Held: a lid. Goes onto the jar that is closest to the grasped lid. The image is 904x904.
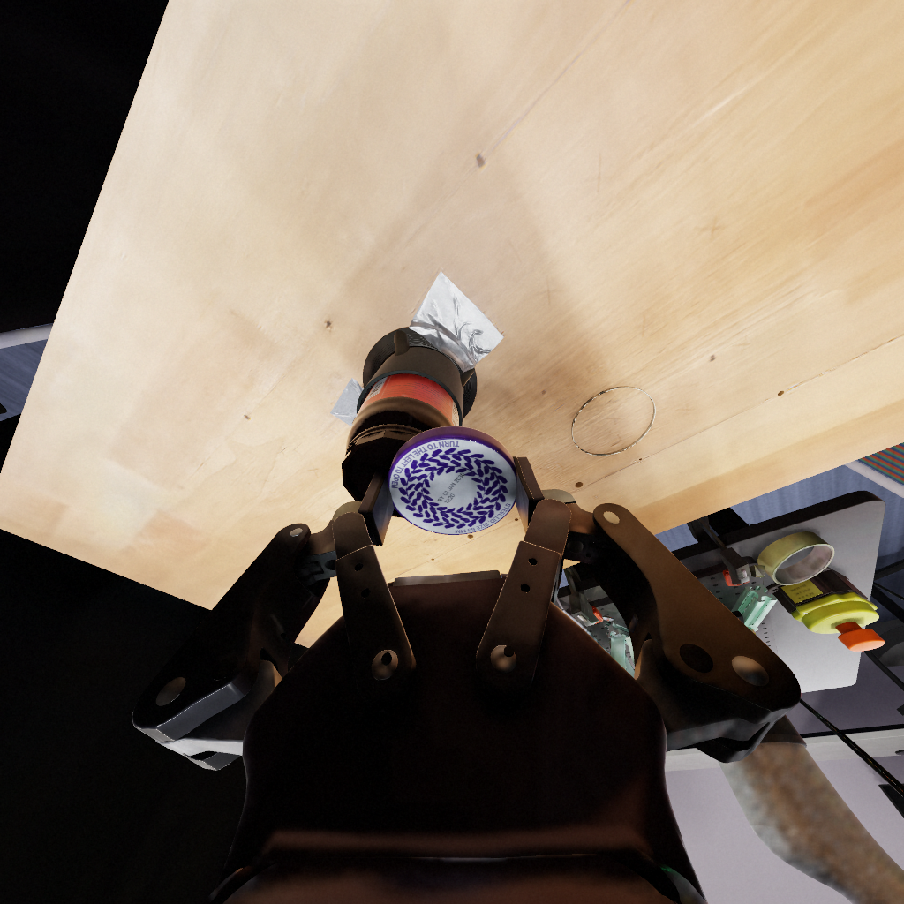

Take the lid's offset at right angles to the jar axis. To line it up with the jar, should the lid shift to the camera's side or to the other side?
the other side
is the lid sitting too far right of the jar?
yes
